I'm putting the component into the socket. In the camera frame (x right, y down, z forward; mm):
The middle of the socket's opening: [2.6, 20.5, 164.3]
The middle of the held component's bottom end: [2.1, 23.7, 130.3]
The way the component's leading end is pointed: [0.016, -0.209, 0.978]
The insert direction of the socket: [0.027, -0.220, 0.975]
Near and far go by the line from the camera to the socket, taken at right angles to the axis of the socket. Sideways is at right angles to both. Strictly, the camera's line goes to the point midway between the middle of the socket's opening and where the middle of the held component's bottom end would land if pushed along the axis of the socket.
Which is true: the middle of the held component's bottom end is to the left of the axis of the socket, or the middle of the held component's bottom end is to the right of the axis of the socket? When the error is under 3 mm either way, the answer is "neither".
neither
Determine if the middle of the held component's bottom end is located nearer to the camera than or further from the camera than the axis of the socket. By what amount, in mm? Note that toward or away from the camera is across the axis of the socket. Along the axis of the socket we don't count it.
nearer, 4 mm
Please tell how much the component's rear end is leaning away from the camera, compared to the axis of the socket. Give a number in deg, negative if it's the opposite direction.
-1
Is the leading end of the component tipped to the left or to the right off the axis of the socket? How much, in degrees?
left, 1°
